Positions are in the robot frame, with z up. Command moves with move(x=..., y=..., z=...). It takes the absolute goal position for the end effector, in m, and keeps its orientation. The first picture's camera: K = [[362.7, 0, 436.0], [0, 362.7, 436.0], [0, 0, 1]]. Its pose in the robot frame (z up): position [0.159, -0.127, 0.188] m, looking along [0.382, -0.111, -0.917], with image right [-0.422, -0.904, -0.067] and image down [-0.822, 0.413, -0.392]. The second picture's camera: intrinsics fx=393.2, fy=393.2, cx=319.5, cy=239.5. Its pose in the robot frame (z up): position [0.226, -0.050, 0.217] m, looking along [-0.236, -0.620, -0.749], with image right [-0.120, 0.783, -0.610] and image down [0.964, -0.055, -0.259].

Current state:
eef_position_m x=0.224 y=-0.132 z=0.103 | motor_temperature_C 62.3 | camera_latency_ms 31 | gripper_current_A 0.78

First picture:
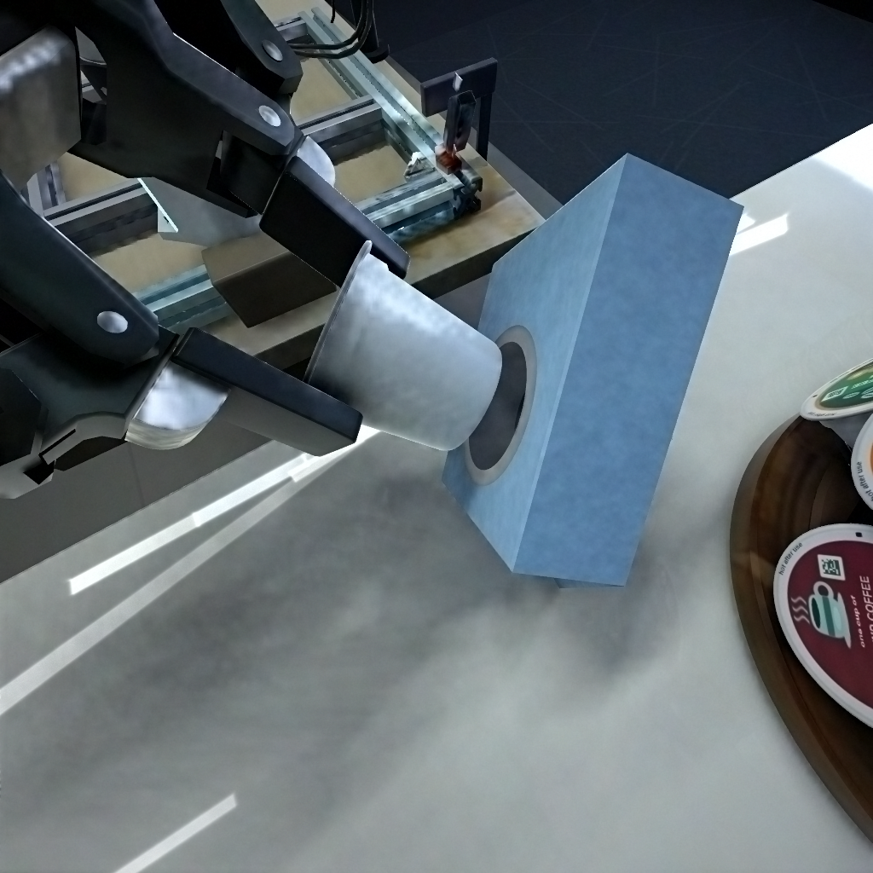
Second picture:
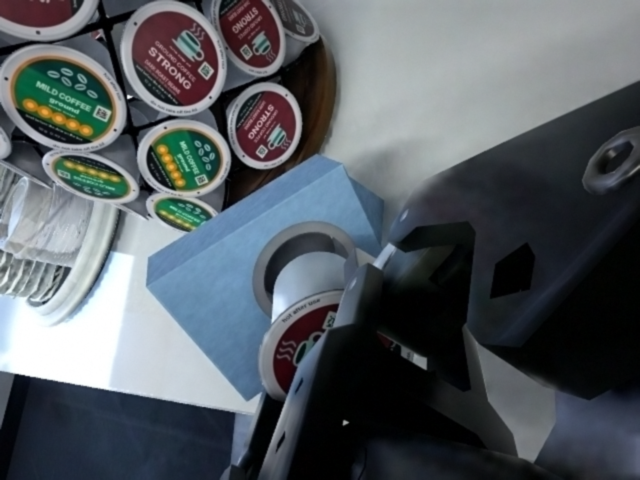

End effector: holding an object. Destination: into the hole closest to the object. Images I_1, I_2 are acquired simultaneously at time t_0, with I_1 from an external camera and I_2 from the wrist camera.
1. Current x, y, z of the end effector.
x=0.224 y=-0.132 z=0.103
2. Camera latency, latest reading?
31 ms
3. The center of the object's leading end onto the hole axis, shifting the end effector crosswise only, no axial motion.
move(x=0.222, y=-0.132, z=0.105)
